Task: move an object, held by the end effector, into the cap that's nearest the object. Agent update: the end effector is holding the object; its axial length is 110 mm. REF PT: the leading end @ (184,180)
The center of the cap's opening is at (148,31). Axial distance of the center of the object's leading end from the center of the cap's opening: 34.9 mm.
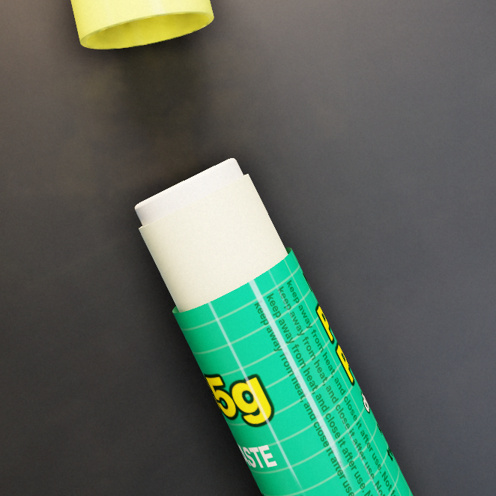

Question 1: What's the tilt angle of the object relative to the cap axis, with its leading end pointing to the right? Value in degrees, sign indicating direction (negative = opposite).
-12.7

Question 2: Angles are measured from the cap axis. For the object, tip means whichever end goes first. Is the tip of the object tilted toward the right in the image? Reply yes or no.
no

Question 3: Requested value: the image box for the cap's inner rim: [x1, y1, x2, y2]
[87, 13, 208, 47]

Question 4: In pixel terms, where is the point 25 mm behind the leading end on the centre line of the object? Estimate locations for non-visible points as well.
(233,280)

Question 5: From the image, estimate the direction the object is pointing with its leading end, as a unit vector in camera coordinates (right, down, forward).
[-0.44, -0.90, 0.01]

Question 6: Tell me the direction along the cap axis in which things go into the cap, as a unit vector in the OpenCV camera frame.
[-0.24, -0.97, 0.04]

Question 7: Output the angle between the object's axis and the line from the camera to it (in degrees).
89.5

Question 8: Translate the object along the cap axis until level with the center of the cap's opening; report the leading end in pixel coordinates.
(149,31)

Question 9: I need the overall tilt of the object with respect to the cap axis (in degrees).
12.8
